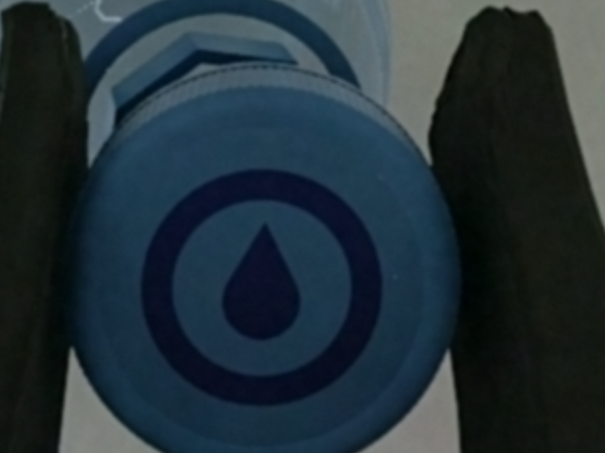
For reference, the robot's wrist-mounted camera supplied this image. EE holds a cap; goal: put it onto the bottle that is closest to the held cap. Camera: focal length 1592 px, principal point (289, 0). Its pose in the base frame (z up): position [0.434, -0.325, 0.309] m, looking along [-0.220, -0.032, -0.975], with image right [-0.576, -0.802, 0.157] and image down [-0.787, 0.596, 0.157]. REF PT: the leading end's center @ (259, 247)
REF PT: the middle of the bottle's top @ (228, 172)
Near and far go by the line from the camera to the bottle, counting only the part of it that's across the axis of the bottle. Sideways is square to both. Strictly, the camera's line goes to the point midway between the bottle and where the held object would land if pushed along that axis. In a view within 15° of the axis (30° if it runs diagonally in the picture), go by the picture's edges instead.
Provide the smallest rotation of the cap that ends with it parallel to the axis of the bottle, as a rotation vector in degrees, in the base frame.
[3, -8, 0]
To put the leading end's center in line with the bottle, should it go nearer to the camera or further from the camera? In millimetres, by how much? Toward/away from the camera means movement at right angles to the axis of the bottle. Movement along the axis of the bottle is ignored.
0 mm
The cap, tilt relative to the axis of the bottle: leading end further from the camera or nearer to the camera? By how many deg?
Further, 7 degrees
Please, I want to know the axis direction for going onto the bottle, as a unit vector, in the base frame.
[0.00, 0.00, -1.00]
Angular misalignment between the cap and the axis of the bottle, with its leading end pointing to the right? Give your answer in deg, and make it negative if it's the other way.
5
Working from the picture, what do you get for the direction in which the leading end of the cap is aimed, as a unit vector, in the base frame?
[-0.14, -0.05, -0.99]
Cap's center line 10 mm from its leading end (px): (261, 277)
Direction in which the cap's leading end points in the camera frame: [-0.03, -0.08, 1.00]
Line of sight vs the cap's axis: 13 degrees
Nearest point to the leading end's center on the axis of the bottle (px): (260, 244)
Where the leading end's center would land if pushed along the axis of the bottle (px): (227, 175)
